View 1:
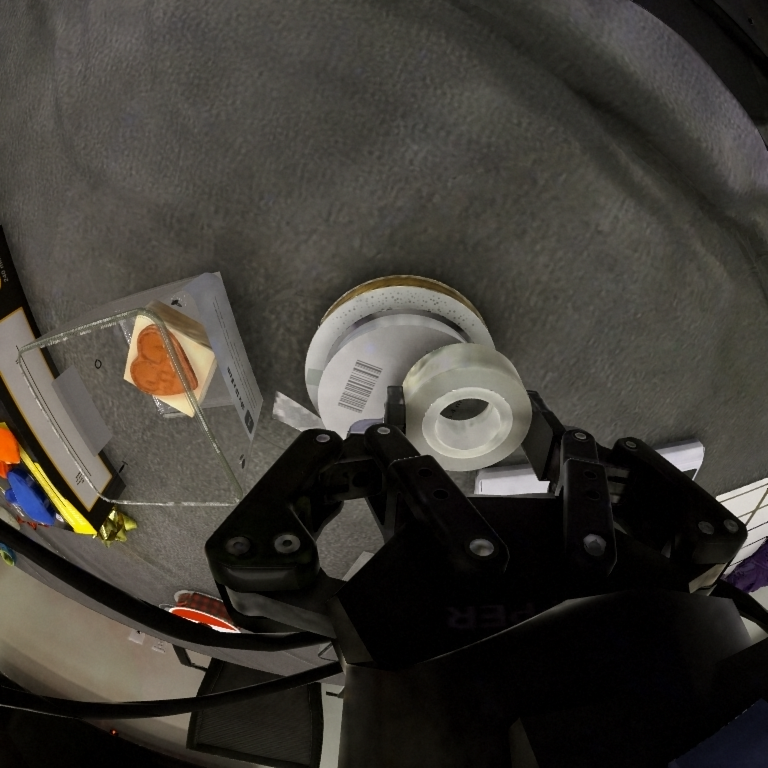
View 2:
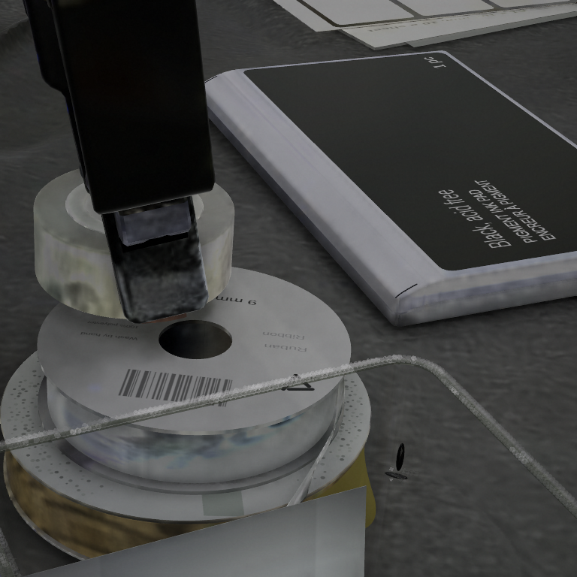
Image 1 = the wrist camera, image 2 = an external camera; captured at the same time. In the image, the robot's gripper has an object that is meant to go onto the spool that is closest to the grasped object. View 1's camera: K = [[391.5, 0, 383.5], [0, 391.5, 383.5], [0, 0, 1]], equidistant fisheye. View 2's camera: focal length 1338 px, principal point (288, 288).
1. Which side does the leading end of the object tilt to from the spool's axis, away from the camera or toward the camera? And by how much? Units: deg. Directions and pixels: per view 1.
0 degrees
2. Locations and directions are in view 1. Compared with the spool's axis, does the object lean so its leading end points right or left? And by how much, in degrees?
Right, 1 degree
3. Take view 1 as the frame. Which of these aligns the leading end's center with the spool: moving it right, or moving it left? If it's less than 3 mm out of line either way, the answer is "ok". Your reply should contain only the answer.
Left
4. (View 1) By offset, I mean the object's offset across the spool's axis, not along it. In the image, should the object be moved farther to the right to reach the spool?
No
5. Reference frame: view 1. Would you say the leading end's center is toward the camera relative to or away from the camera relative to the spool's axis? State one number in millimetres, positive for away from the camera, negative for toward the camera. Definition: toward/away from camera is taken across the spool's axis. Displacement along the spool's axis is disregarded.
-7.6
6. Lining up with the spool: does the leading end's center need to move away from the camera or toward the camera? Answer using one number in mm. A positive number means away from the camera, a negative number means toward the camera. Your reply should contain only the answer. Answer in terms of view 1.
7.6
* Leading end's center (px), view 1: (459, 396)
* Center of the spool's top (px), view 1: (405, 406)
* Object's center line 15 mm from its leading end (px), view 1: (463, 418)
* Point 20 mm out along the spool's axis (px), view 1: (405, 433)
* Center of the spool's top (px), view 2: (195, 338)
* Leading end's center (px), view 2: (134, 270)
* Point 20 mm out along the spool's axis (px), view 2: (197, 272)
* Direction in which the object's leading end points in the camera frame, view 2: [-0.07, 0.86, 0.50]
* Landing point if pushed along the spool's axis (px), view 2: (134, 298)
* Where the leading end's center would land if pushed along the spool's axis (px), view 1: (456, 385)
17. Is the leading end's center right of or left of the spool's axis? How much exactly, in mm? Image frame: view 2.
Left, 16.6 mm
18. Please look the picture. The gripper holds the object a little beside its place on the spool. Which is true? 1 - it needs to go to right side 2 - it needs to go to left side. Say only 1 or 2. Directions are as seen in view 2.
1
